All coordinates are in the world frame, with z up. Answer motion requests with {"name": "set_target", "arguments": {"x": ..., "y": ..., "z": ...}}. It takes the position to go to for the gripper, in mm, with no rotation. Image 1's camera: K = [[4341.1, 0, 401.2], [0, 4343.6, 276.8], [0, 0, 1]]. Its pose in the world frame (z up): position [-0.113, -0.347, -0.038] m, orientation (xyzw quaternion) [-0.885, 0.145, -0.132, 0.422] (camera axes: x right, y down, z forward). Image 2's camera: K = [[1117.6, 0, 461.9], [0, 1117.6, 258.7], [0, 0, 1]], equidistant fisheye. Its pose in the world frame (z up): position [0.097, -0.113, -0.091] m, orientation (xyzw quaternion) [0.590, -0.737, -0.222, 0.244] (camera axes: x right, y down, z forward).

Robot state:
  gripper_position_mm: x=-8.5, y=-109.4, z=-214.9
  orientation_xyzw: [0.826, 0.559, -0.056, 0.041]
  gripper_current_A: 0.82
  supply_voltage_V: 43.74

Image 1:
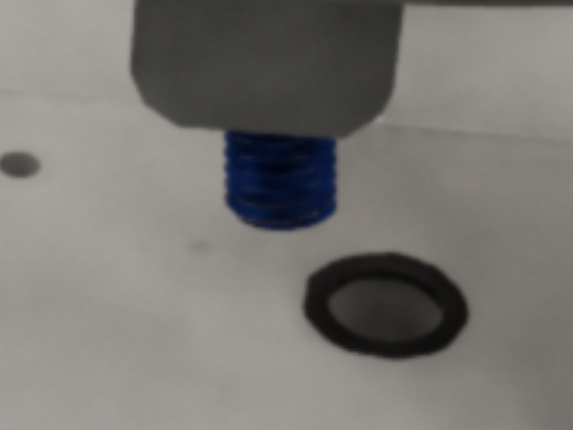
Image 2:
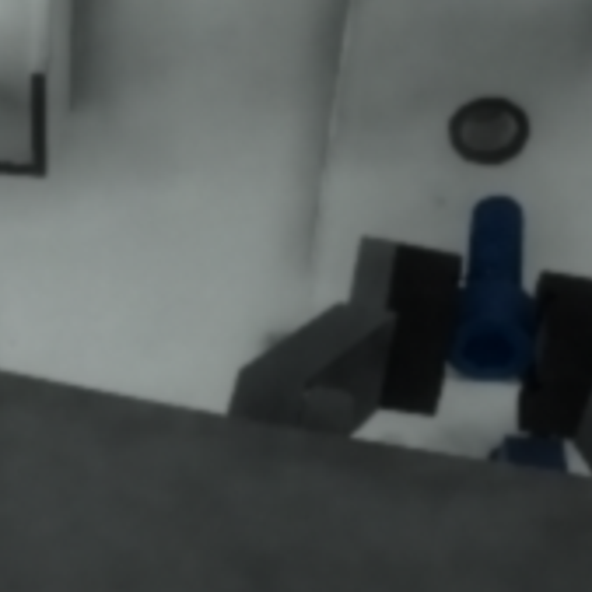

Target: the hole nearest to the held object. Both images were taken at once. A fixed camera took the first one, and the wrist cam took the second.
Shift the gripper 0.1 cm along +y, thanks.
{"name": "set_target", "arguments": {"x": -8.5, "y": -108.4, "z": -214.9}}
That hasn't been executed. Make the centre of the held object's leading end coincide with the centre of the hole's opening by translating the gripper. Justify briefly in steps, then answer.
Now at x=-8.5, y=-109.4, z=-214.9
Move by x=9.0, y=-1.4, z=-10.1
x: -8.5 + 9.0 = 0.5
y: -109.4 - 1.4 = -110.8
z: -214.9 - 10.1 = -225.0
Answer: {"name": "set_target", "arguments": {"x": 0.5, "y": -110.8, "z": -225.0}}
